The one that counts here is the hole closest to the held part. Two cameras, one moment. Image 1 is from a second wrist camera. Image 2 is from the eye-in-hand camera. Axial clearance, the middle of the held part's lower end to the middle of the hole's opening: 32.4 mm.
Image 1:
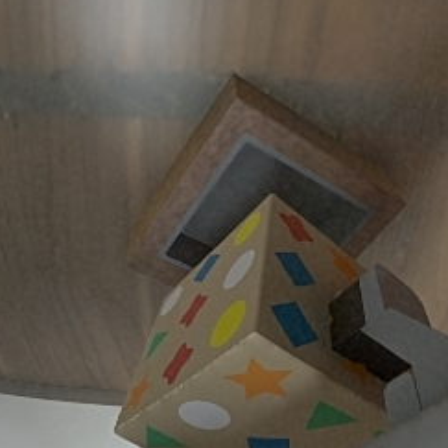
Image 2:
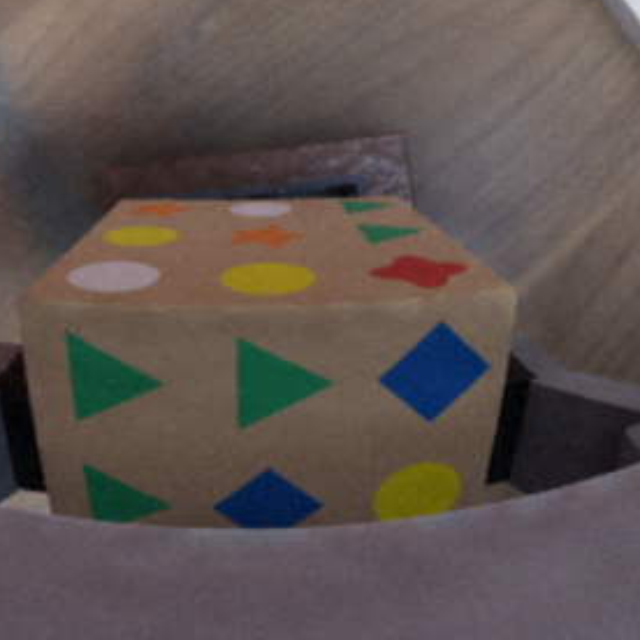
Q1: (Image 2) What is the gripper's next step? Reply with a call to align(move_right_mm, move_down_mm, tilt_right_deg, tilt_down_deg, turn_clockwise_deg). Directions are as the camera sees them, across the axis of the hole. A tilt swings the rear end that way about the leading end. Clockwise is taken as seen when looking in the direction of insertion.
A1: align(-0.5, 1.0, -2, -12, -6)
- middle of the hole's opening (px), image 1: [266, 235]
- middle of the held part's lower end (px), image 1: [279, 299]
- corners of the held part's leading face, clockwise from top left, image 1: [163, 297], [272, 191], [398, 294], [284, 375]
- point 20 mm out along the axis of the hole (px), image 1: [273, 270]
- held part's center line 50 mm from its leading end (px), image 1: [270, 433]
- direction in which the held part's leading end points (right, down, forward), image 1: [0.05, -0.39, 0.92]
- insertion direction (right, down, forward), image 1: [-0.13, -0.48, 0.87]
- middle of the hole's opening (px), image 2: [260, 303]
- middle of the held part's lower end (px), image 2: [260, 327]
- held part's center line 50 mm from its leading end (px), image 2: [267, 486]
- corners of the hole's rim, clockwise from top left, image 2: [142, 206], [356, 182], [377, 389], [166, 410]
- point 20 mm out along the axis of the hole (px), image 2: [258, 319]
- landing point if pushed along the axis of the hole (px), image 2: [262, 299]
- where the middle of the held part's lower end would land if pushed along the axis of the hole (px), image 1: [267, 237]
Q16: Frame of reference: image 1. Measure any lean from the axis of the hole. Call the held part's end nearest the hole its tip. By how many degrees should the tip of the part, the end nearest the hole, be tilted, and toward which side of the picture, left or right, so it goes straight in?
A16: 9° to the left
